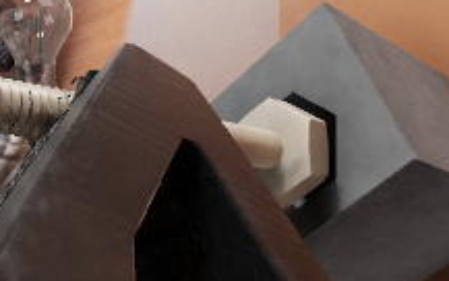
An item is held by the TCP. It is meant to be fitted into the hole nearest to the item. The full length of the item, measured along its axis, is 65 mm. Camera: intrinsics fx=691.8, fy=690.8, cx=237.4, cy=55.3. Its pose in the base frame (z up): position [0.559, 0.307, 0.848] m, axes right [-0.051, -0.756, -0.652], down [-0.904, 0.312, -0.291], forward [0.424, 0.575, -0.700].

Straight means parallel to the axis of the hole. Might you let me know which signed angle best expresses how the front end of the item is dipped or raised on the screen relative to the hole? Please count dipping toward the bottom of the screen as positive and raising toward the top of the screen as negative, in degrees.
-5°
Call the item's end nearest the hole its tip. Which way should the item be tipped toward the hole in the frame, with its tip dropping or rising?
dropping
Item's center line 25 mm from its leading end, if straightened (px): (182, 119)
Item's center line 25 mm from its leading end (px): (189, 136)
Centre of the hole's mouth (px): (291, 150)
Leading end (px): (290, 153)
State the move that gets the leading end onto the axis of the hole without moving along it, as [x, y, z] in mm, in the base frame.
[1.8, 2.3, 0.0]
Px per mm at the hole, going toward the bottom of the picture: 5.9
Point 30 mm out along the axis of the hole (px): (163, 109)
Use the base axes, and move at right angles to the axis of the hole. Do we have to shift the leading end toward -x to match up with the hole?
No
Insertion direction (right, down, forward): [0.65, 0.29, 0.70]
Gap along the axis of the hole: 4 mm
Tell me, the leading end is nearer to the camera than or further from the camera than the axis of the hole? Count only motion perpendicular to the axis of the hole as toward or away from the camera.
Nearer
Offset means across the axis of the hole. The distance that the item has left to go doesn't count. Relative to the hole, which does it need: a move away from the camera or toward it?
away
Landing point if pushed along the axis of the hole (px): (303, 157)
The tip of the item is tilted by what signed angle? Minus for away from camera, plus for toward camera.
-5°
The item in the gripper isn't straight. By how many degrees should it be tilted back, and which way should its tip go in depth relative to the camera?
5°, tip toward the camera
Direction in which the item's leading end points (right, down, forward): [0.61, 0.20, 0.77]
